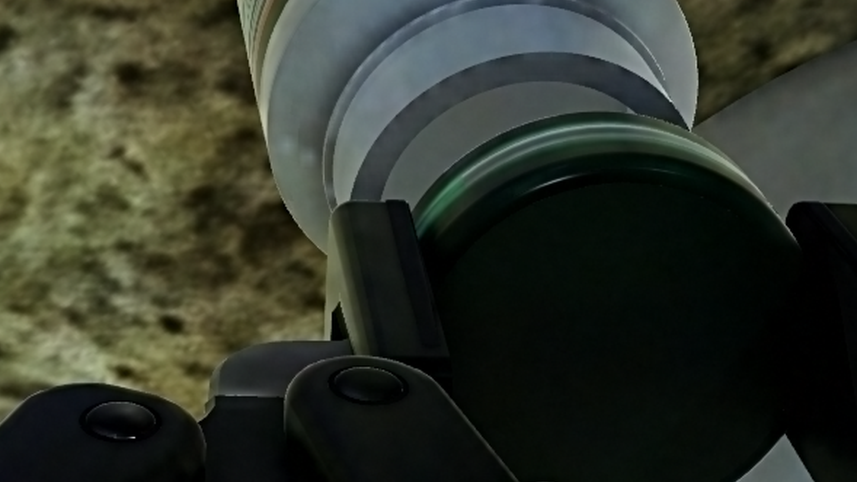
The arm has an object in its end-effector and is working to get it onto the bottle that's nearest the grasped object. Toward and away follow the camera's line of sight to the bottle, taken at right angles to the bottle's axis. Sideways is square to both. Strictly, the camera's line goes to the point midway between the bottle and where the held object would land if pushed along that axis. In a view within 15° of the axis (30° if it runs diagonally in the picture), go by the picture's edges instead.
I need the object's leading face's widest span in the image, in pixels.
402
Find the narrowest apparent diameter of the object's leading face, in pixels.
349
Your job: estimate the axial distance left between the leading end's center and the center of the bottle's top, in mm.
11.5
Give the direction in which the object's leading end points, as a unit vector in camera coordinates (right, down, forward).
[0.05, -0.40, 0.92]
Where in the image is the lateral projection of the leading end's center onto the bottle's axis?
[549, 271]
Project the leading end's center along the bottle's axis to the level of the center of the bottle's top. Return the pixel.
[553, 236]
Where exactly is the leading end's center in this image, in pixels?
[580, 295]
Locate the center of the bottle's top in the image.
[523, 213]
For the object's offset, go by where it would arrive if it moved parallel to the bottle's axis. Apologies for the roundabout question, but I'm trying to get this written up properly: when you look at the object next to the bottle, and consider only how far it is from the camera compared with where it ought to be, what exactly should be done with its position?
Move it closer to the camera
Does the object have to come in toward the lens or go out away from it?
in
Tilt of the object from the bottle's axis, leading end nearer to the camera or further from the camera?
further
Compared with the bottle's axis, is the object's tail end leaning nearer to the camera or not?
yes
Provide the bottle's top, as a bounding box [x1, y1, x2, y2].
[346, 53, 703, 356]
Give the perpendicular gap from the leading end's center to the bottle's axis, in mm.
4.6
